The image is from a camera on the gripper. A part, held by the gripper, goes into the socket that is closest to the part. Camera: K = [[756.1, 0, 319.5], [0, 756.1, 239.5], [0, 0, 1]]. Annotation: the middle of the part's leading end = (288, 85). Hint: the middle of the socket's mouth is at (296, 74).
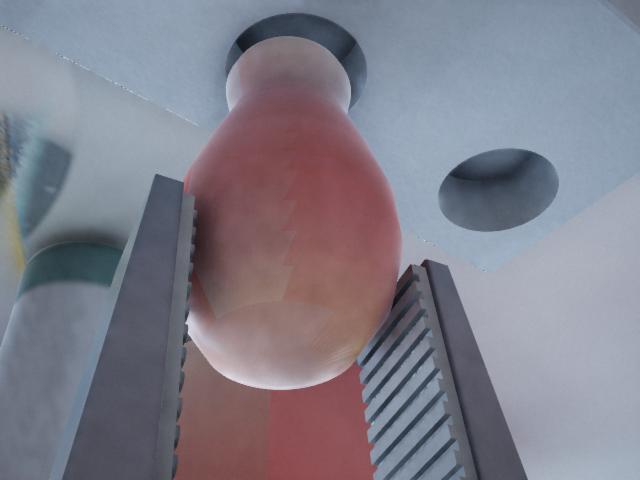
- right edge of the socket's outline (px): (367, 75)
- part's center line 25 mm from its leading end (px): (287, 160)
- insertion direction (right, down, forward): [-0.03, -0.76, 0.65]
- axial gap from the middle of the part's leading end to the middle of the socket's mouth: 4.2 mm
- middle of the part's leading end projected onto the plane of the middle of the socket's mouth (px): (288, 74)
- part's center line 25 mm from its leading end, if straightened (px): (288, 162)
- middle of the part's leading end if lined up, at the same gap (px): (296, 86)
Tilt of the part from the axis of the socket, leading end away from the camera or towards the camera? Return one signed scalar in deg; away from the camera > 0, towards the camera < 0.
+1
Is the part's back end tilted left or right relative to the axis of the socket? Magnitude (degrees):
1° left
